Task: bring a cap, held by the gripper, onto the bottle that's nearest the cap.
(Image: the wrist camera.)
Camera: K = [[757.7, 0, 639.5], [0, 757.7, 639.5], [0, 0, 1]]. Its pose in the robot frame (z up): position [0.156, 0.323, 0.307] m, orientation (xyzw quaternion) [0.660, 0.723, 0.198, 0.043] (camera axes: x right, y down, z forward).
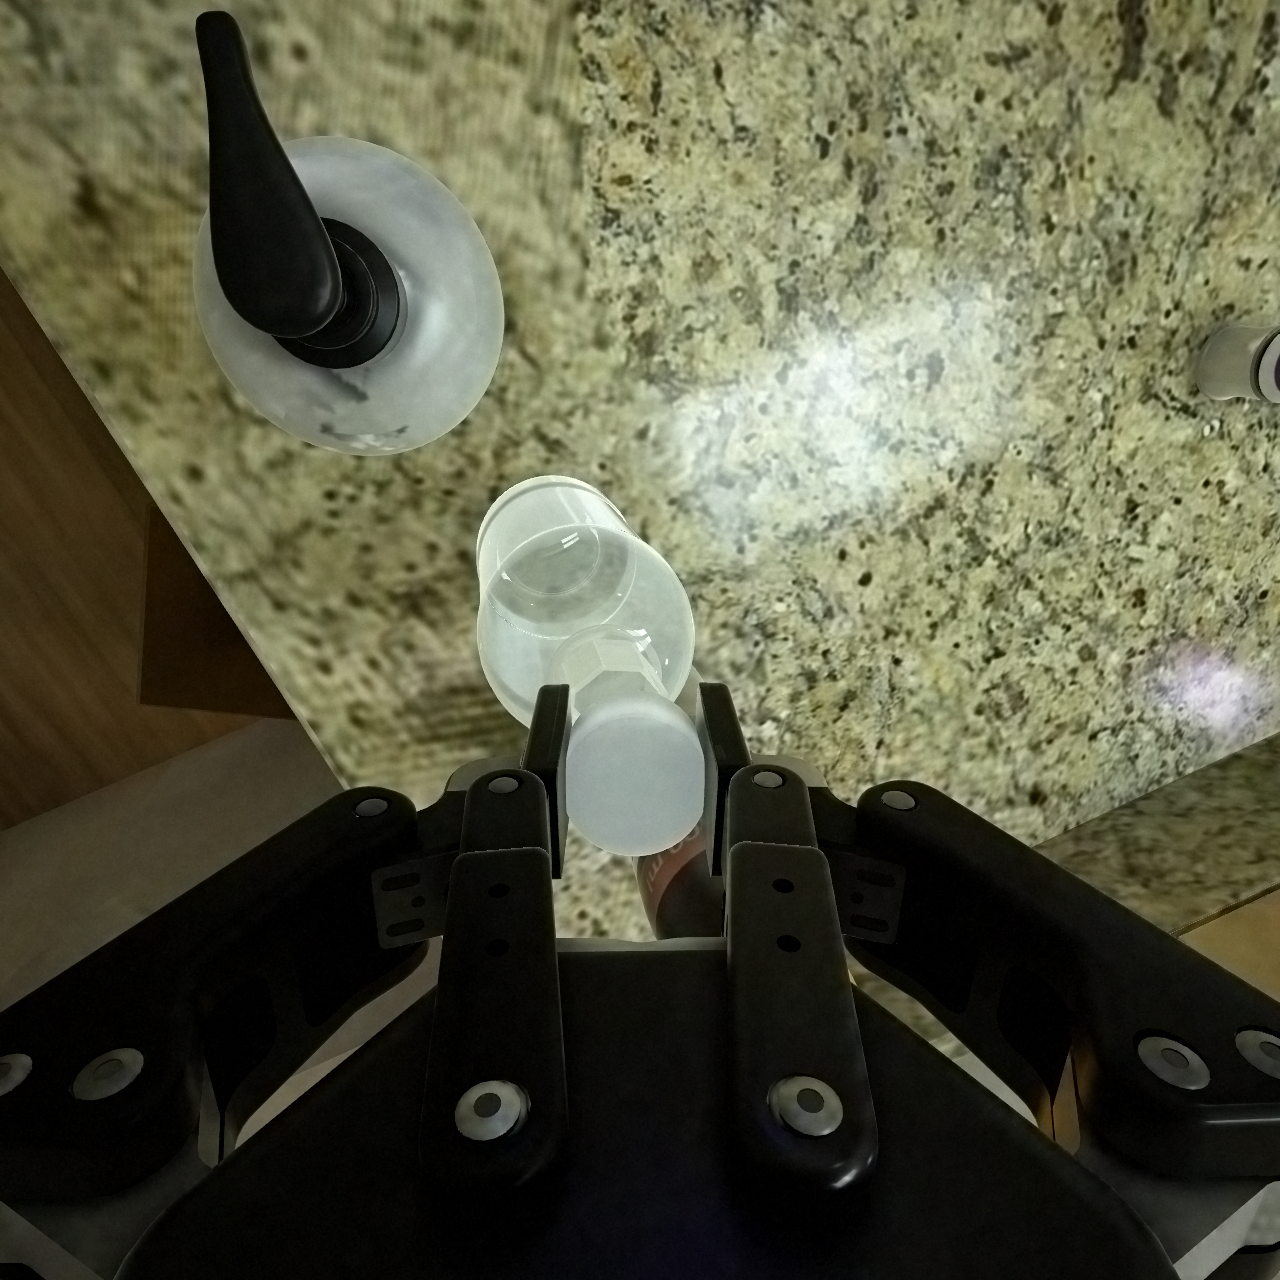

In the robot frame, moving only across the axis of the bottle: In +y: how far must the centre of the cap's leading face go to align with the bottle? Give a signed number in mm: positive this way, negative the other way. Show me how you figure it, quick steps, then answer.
Move right ≈ 0.3 mm, along [-0.44, 0.90, 0.00]
Move away from the camera ≈ -6.3 mm, along [0.90, 0.44, 0.00]
y: 0.3 × 0.9 + -6.3 × 0.44 = -2.5 mm
=> -2.5

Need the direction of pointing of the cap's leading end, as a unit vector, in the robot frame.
[0.16, 0.19, -0.97]

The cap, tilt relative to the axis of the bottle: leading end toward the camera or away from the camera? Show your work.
If it were straight, the cap would be seen about 31° from end-on
It's seen about 19° from end-on
Its tail end leans 31 - 19 = 12° toward the camera, so its leading end points away from the camera
=> away

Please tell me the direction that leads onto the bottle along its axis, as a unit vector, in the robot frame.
[0.00, 0.00, -1.00]

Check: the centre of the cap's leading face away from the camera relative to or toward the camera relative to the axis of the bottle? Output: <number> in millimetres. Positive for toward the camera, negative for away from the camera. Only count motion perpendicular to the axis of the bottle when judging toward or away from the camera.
-6.3

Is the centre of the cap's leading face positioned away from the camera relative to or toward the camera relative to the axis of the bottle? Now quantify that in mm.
away, 6.3 mm

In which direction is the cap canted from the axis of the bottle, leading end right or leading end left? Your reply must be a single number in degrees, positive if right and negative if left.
6

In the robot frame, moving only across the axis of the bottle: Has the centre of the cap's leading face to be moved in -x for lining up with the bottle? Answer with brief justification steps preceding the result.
Move right ≈ 0.3 mm, along [-0.44, 0.90, 0.00]
Move away from the camera ≈ -6.3 mm, along [0.90, 0.44, 0.00]
x: 0.3 × -0.44 + -6.3 × 0.9 = -5.8 mm
=> yes
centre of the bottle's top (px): (617, 711)
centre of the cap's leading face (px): (633, 756)
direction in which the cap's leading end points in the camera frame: [-0.03, -0.18, 0.98]
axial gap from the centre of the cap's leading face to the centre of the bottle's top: 9.6 mm
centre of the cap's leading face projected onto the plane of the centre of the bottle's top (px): (625, 735)
